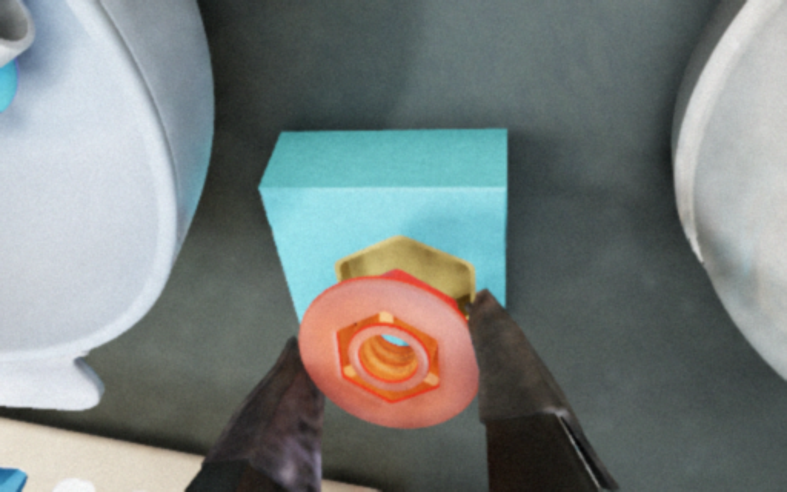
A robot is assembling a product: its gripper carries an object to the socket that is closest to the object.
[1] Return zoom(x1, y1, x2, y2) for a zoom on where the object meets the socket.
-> zoom(240, 60, 630, 450)
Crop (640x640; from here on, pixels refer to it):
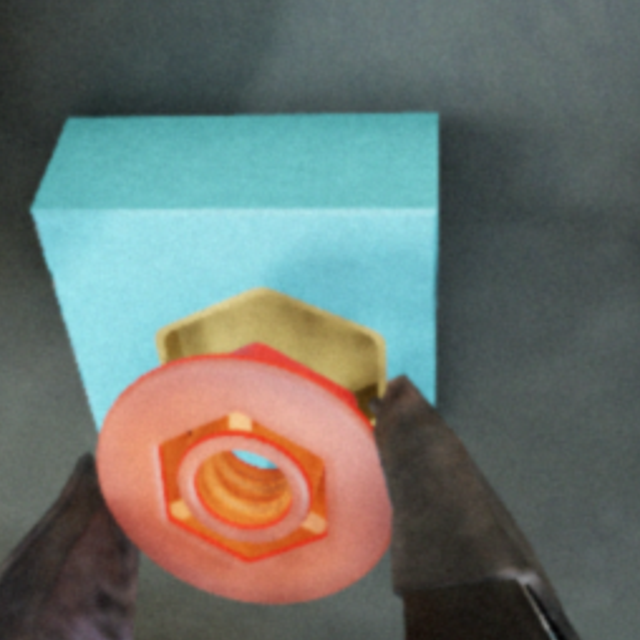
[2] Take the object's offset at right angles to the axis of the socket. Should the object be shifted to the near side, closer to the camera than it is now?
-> No
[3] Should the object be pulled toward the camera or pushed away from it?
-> pushed
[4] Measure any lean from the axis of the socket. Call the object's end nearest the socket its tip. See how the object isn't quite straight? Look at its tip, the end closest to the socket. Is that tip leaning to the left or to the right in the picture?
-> Right
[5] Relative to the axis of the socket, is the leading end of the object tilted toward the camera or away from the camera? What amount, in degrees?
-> 13.2 deg away
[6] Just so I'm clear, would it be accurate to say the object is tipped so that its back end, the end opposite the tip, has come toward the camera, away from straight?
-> Yes
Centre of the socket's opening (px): (273,377)
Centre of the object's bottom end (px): (264,430)
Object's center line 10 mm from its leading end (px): (246,479)
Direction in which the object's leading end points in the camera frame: [0.22, -0.50, 0.84]
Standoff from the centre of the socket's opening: 17.5 mm
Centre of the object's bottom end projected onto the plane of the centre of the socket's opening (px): (278,332)
